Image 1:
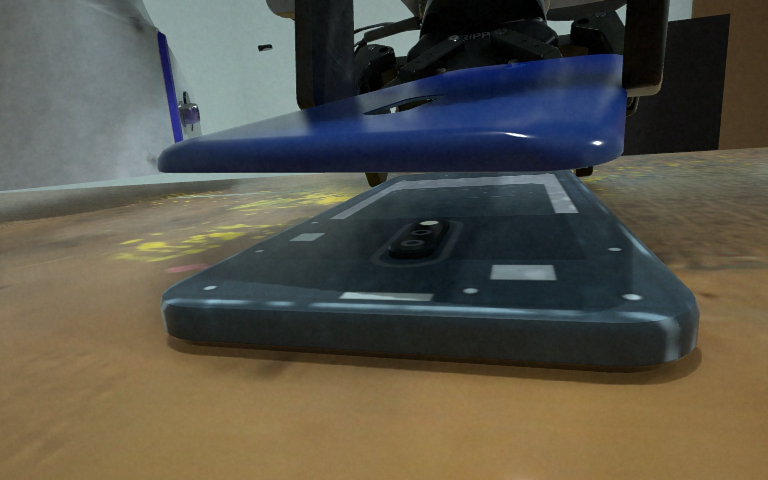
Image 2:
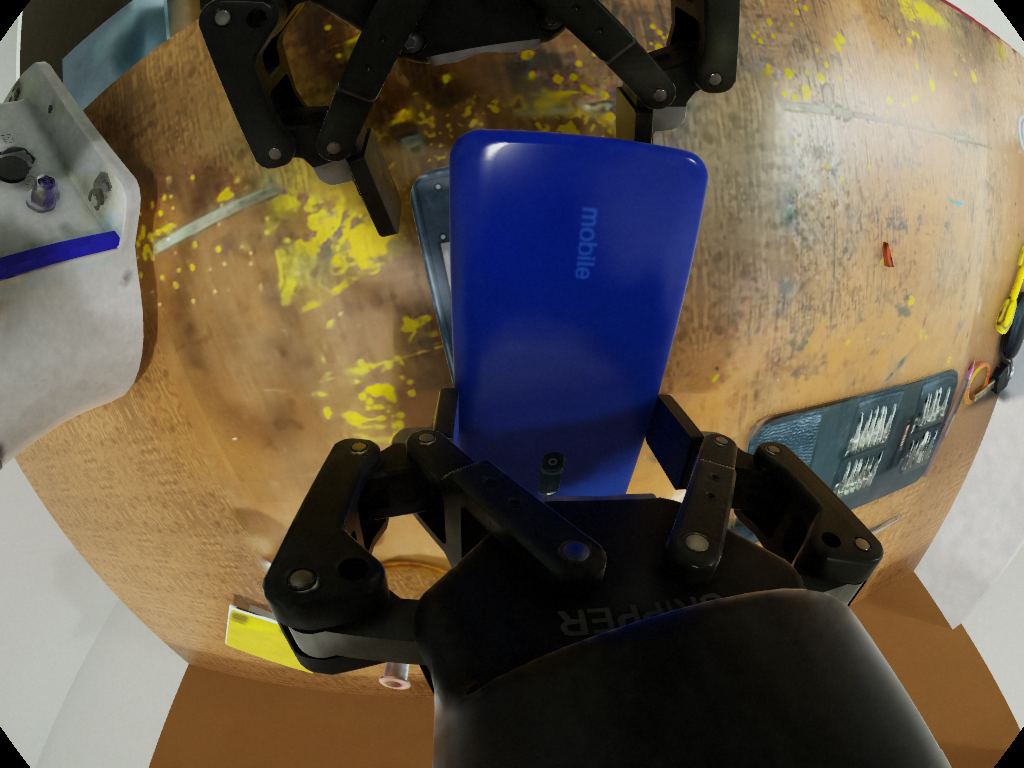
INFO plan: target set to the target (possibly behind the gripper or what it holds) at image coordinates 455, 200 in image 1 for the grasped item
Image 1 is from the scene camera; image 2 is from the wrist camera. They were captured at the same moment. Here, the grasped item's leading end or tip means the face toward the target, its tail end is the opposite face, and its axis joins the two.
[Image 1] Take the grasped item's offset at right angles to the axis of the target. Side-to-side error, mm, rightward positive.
7 mm
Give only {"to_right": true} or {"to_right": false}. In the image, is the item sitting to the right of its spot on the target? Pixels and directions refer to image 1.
{"to_right": true}
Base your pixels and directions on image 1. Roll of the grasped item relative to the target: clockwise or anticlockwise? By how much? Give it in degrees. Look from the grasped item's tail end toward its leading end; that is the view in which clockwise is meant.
clockwise, 11°
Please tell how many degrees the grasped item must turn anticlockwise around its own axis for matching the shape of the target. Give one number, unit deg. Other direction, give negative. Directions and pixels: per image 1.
11
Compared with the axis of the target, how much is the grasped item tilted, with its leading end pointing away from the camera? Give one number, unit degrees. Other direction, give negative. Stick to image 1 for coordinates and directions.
8
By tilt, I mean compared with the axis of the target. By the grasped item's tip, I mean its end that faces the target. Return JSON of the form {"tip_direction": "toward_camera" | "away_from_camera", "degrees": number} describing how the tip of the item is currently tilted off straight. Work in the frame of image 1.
{"tip_direction": "away_from_camera", "degrees": 8}
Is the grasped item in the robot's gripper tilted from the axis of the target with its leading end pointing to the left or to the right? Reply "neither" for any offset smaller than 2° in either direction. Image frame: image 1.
neither
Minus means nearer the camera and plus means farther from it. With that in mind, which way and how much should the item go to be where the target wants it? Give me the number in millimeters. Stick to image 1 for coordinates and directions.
-4 mm
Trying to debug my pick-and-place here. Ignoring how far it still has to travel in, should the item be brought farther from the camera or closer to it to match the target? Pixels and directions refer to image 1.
Closer
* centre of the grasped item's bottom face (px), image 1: (475, 97)
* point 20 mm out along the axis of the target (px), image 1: (451, 133)
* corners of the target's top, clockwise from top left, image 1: (123, 303), (396, 174), (568, 165), (737, 325)
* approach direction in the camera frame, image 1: [0.08, 0.97, 0.24]
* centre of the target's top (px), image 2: (539, 357)
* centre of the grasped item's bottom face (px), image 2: (562, 376)
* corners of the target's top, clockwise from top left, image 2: (403, 175), (610, 142), (632, 488), (486, 510)
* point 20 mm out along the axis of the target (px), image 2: (543, 378)
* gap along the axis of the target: 29 mm
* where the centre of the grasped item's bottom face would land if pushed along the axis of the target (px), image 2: (553, 345)
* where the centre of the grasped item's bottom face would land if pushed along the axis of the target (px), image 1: (479, 197)
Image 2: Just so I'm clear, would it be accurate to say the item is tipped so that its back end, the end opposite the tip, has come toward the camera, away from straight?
No
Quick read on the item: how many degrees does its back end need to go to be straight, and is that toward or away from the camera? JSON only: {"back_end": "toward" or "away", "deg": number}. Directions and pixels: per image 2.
{"back_end": "toward", "deg": 8}
